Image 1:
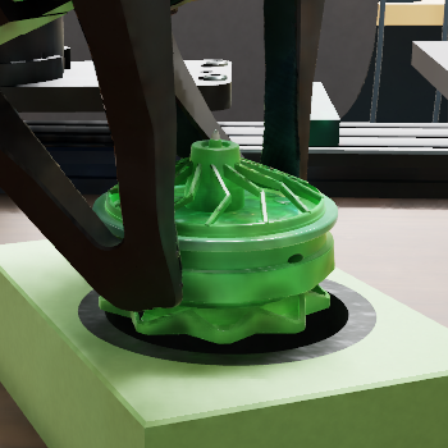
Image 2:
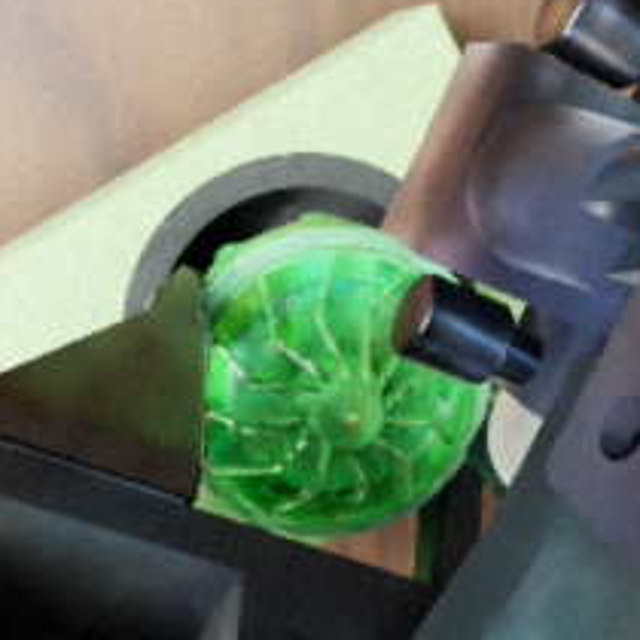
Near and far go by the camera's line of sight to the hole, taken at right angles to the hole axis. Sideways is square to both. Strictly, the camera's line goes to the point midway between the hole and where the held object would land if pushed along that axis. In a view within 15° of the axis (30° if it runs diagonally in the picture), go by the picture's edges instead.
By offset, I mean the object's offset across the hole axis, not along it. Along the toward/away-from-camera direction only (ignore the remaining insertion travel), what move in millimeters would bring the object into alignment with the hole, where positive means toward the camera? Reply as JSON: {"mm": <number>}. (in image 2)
{"mm": 3}
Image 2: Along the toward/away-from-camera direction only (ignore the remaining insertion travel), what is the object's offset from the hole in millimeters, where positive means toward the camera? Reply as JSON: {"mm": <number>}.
{"mm": -3}
